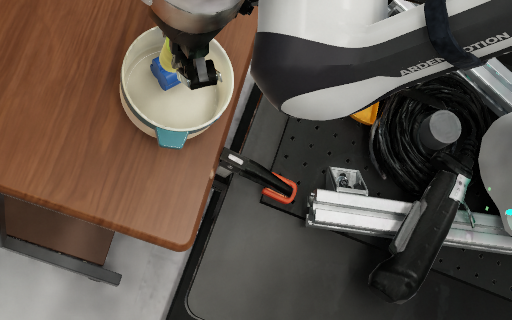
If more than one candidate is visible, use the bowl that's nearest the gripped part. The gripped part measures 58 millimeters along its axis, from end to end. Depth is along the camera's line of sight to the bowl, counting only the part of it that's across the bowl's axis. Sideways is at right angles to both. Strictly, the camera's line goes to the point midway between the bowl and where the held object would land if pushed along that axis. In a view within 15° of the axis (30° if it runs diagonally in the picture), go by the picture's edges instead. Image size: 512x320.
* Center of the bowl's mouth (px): [178, 76]
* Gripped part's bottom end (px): [173, 59]
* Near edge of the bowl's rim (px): [157, 123]
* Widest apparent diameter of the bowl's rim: 109 px
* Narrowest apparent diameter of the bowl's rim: 100 px
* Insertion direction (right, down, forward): [-0.24, 0.24, 0.94]
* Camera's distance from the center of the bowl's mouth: 98.9 cm

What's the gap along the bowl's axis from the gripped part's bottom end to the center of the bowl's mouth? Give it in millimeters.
Unclear from this far: roughly 0 to 30 mm. A closer look would help.
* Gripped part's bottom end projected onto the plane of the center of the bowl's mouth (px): [170, 64]

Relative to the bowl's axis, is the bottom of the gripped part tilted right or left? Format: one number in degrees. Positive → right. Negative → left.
0

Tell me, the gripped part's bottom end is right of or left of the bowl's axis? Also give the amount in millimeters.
14 mm left

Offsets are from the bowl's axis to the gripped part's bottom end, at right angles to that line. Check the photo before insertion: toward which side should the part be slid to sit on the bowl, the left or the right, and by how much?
The right, 14 mm

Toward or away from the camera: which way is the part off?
Away from the camera

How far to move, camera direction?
8 mm toward the camera.

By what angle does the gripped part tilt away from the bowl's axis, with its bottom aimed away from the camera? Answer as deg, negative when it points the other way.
3
